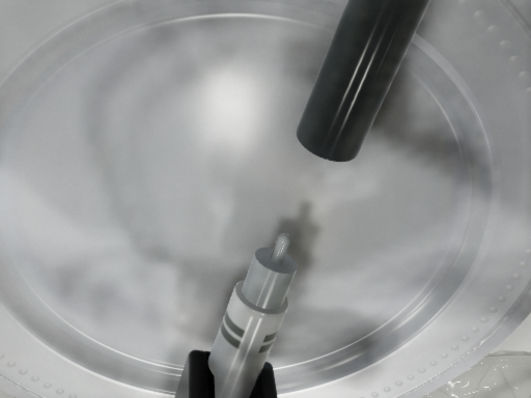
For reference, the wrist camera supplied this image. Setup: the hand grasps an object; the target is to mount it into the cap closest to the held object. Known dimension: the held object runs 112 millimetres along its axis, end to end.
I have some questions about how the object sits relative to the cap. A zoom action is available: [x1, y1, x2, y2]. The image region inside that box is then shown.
[130, 78, 450, 398]
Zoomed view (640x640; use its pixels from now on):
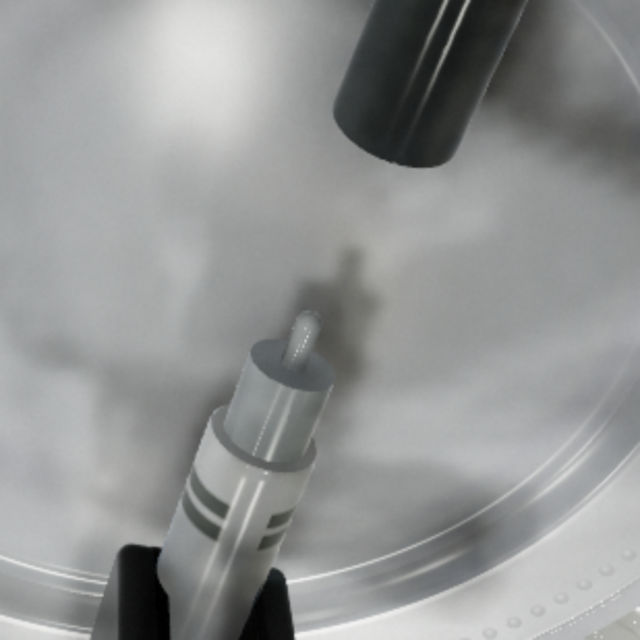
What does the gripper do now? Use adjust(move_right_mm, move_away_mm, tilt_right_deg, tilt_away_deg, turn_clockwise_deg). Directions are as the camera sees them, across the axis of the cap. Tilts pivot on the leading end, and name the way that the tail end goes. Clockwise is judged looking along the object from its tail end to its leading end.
adjust(0.2, 5.8, -2, 15, 0)
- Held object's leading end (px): (313, 312)
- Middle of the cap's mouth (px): (395, 126)
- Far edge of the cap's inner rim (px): (407, 96)
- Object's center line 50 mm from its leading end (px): (196, 607)
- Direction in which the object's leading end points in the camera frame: [0.31, -0.86, -0.41]
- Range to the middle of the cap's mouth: 13.0 cm
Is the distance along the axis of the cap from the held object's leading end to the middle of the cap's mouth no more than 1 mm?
No
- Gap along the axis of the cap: 26 mm
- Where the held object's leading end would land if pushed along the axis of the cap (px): (382, 150)
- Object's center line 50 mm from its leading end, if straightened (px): (214, 542)
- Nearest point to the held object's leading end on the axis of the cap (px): (326, 285)
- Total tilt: 15 degrees
